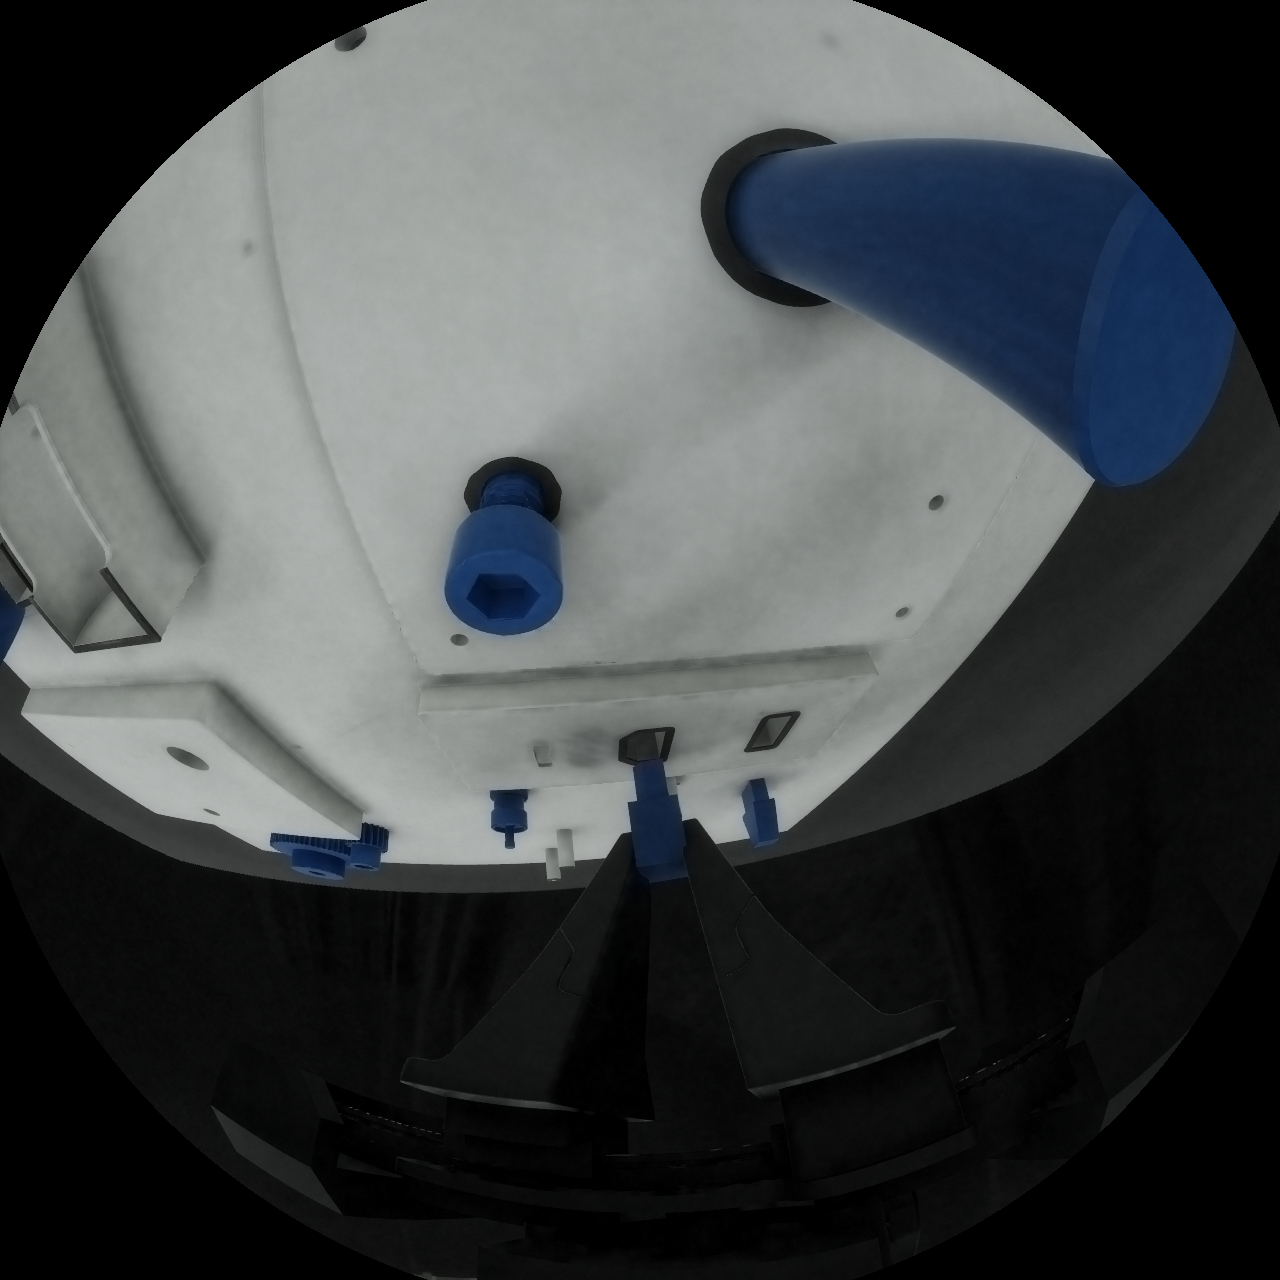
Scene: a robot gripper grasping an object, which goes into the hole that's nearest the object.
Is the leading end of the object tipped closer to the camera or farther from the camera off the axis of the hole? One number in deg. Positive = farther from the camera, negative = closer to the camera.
3.0

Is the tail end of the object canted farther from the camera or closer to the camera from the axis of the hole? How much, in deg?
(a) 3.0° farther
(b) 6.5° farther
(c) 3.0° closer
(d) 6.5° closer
c
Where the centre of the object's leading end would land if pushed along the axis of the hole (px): [646, 750]

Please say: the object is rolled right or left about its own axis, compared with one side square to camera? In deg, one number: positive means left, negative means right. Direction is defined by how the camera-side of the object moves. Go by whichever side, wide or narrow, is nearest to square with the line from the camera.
1.8
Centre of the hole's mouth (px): [645, 748]
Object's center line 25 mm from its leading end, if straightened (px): [664, 864]
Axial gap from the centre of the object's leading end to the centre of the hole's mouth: 7 mm
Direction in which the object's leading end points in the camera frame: [-0.13, -0.75, 0.65]
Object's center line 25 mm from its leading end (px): [664, 863]
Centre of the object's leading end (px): [650, 774]

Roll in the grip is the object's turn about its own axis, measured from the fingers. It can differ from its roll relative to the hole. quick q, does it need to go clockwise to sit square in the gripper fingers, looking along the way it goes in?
no

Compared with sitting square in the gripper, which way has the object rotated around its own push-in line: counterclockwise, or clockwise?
It has rotated clockwise, by 7.3 degrees.
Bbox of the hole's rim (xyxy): [627, 731, 665, 762]
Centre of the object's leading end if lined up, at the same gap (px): [648, 772]

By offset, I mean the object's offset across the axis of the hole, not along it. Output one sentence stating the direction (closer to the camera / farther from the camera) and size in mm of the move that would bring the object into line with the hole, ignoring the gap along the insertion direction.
Move it 2 mm closer to the camera.

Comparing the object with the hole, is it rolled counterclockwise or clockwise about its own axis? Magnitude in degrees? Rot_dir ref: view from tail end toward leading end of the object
Counterclockwise, 8.3°

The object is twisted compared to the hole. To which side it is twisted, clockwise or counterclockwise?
Counterclockwise
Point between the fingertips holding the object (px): [666, 832]
